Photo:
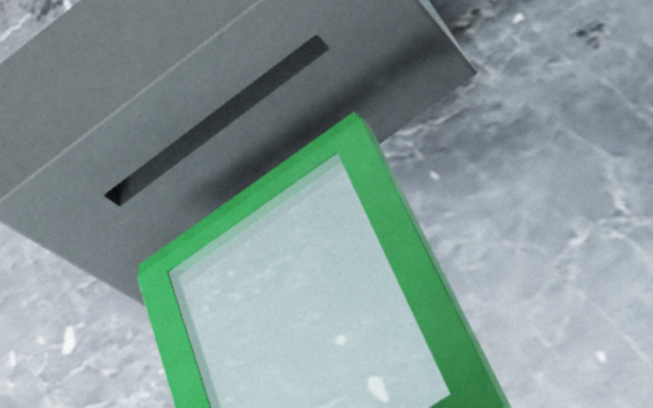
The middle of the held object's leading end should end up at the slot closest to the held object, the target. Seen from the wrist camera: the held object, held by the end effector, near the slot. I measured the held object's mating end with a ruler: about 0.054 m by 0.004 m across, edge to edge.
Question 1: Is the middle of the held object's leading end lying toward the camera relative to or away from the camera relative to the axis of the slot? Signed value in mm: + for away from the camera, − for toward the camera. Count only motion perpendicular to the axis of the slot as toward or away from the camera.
0
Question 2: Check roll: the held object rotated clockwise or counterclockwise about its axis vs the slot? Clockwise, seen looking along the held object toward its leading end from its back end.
Counterclockwise
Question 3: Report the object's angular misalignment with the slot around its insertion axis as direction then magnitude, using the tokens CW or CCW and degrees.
CCW 1.9
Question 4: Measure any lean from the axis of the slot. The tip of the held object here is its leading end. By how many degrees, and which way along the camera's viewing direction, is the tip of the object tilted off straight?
7.3° toward the camera
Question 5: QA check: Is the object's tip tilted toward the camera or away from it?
The tip is tilted 7.3° toward the camera.
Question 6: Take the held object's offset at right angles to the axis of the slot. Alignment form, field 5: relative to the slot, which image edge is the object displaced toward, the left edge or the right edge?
Right edge
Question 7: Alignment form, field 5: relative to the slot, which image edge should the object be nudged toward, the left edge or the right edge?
Left edge
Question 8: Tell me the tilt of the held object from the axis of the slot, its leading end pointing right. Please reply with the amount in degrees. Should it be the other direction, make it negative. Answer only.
0.1
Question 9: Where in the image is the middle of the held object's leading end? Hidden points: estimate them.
(246, 191)
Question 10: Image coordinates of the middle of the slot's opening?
(215, 122)
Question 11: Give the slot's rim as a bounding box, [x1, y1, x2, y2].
[103, 34, 330, 206]
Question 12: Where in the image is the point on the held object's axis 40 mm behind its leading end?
(317, 374)
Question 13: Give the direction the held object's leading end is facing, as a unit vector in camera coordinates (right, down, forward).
[-0.35, -0.72, 0.60]
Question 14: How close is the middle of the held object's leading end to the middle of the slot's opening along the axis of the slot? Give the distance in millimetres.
20 mm
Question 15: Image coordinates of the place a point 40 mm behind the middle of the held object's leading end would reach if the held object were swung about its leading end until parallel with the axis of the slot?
(312, 360)
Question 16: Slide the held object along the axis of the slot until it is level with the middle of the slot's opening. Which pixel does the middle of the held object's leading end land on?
(219, 122)
